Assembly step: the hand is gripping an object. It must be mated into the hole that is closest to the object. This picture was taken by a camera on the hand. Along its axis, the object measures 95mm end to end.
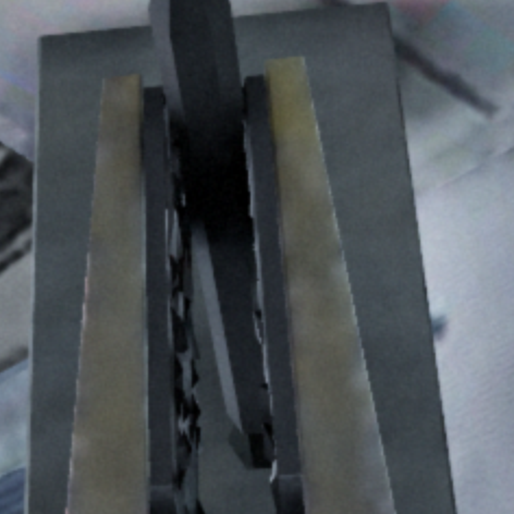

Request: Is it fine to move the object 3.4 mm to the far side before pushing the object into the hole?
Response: Not yet. That move goes the wrong way. Shift the object 3.4 mm to the near side. Then guide it straight in.
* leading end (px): [256, 411]
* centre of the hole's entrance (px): [264, 437]
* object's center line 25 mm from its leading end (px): [240, 313]
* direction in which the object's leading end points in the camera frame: [0.17, 0.58, 0.79]
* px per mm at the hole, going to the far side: 6.8
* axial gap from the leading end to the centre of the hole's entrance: 0.9 mm
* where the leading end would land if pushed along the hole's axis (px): [257, 415]
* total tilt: 1°
